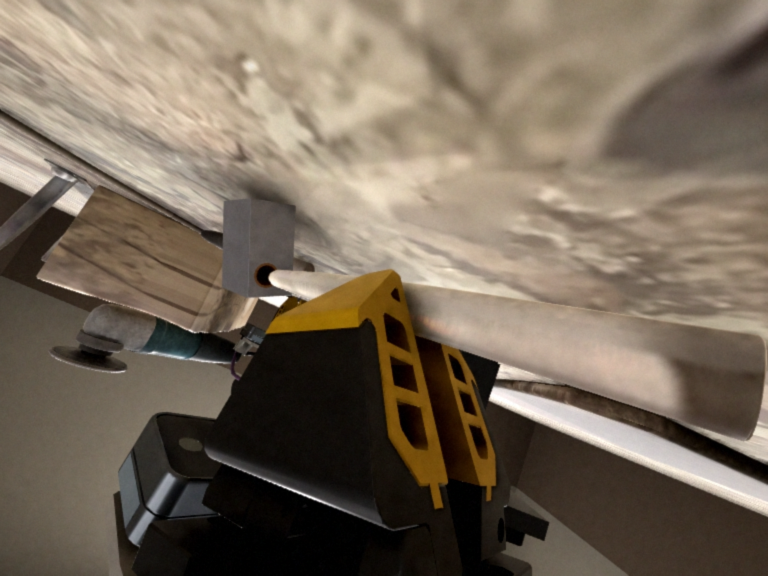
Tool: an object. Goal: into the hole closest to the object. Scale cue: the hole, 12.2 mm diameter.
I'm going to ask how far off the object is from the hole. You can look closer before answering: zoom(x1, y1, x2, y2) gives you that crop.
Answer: zoom(230, 220, 330, 320)
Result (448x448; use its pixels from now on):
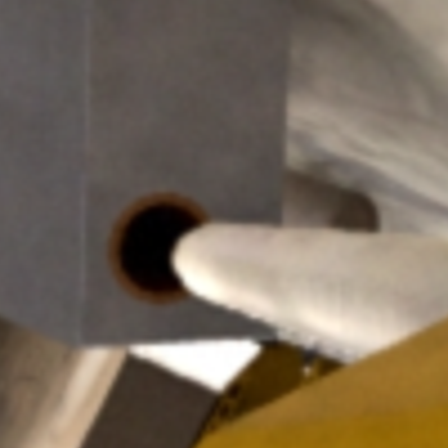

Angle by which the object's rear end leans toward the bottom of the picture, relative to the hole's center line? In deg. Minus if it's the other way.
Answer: -1

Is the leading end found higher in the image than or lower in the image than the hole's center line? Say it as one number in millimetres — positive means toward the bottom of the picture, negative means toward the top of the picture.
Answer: 0

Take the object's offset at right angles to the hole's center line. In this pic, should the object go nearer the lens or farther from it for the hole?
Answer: Farther

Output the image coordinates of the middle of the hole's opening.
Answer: (163, 248)

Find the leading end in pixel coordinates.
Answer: (195, 256)

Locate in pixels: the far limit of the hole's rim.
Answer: (205, 260)

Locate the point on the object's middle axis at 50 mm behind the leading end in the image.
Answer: (440, 312)

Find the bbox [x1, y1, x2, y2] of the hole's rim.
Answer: [118, 203, 207, 294]

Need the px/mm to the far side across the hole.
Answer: 7.2

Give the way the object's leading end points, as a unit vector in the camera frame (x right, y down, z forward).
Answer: [-0.72, -0.13, 0.68]

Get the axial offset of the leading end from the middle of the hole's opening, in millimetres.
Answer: 17 mm

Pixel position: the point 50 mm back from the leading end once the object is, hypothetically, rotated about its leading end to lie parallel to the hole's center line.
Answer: (429, 320)

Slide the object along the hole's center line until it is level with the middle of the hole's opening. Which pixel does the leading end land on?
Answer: (135, 239)

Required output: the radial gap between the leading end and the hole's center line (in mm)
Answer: 4 mm
